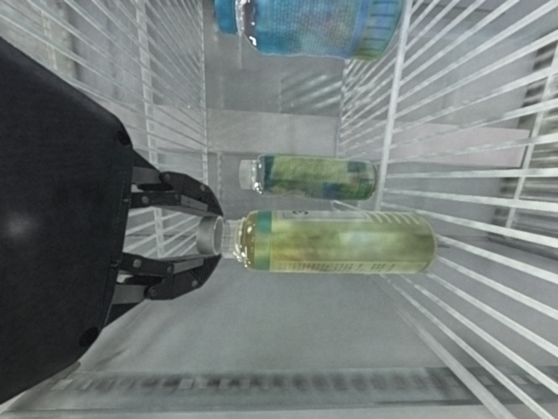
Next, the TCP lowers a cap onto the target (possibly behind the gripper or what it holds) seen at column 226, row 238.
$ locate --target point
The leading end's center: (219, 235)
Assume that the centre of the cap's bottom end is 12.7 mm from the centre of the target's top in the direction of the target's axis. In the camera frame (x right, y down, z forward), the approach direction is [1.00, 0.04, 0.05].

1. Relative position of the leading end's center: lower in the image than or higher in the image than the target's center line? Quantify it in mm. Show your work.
Leading end at (219, 235), target at (226, 238)
Gap along the axis ≈ 12.7 mm
Pushed straight on, it lands at (231, 235)
Its miss has a component of 3.0 px up in the image
Scale that way ≈ 1.05 px/mm
Offset = 3.0 / 1.05 = 2.9 mm
So: 2.9 mm higher
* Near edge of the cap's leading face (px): (213, 234)
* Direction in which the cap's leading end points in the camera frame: [1.00, 0.04, 0.08]
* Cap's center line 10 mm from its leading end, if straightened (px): (209, 235)
